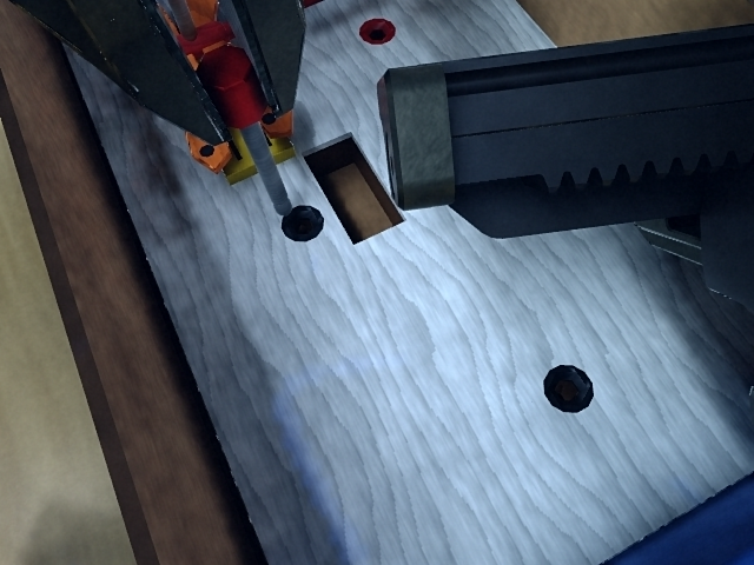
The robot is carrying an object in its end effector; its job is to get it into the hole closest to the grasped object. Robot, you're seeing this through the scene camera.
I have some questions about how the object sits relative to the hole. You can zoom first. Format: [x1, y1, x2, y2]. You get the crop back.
[200, 100, 360, 260]
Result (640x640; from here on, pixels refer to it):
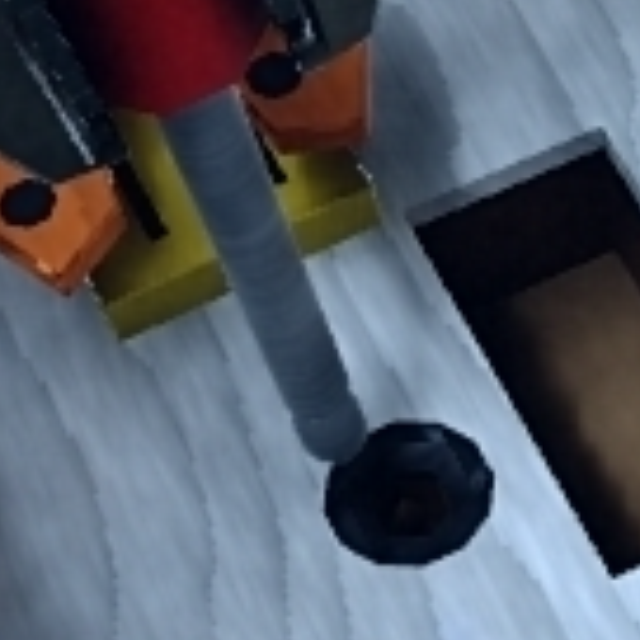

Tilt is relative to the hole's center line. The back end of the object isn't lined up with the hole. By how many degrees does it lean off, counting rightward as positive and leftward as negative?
-3°

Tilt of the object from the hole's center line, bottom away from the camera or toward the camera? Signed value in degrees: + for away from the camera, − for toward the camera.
4

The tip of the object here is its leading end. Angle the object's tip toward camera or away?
toward

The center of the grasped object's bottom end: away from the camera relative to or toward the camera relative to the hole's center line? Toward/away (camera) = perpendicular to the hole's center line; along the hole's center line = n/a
away

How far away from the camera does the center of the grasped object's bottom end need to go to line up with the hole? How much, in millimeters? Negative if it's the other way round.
-3.4

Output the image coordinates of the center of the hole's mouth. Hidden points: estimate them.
(409, 492)

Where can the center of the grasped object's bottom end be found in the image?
(342, 453)

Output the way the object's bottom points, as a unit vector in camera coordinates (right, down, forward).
[0.06, 0.36, 0.93]

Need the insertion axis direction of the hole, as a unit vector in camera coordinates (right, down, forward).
[0.03, 0.43, 0.90]

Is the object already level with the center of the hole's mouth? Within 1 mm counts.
yes

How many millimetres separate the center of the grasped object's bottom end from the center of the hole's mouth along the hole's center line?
0.8 mm

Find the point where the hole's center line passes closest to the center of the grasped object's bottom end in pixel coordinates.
(407, 485)

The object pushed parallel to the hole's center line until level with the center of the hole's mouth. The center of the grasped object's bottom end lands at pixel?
(345, 460)
